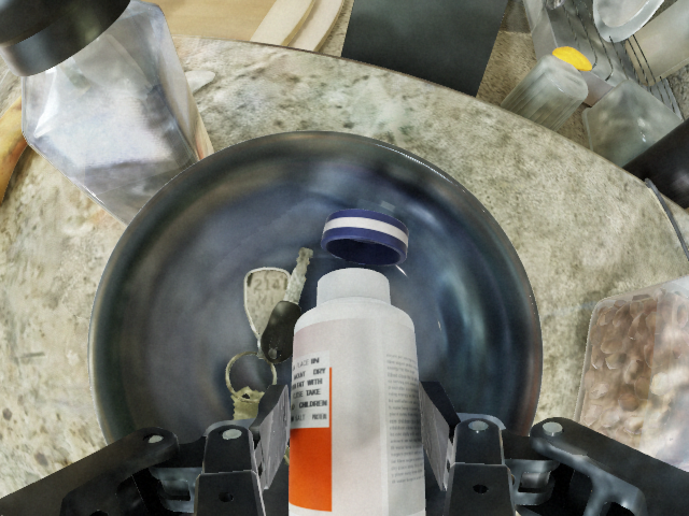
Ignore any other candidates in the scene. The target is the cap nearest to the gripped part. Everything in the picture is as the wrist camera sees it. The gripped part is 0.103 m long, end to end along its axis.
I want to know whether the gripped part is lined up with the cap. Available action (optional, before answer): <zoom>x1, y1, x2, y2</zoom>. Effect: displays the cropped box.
<zoom>130, 146, 500, 516</zoom>
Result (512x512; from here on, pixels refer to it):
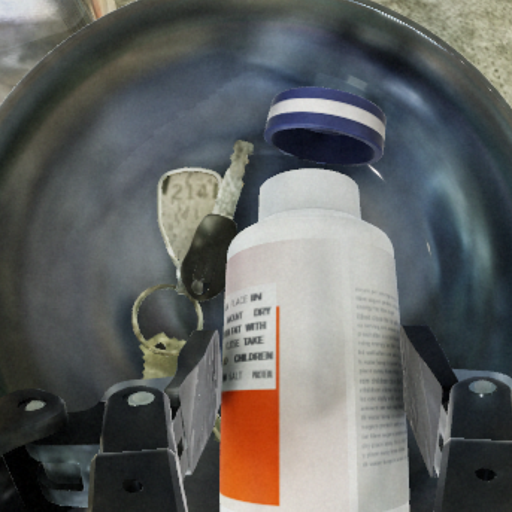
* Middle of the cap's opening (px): (322, 147)
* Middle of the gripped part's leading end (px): (309, 193)
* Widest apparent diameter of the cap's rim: 106 px
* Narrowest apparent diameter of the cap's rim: 32 px
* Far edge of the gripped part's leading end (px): (308, 214)
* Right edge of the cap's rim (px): (375, 156)
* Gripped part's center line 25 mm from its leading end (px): (310, 267)
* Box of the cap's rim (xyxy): [270, 128, 375, 164]
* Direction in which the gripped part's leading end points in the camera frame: [-0.01, -0.85, 0.53]
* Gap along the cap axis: 16 mm
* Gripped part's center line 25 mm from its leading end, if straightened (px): (295, 270)
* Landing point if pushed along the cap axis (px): (317, 146)
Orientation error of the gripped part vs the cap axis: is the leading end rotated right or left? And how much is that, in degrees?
Left, 10°
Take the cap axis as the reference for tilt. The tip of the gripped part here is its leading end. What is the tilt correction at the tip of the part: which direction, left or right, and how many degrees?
Right, 10°
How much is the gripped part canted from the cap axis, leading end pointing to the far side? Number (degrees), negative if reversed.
16
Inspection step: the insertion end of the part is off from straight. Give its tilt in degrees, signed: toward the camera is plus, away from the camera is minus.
-16°
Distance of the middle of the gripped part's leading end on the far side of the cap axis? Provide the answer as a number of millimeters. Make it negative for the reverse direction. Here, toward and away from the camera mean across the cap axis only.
0
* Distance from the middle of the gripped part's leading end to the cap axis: 2 mm
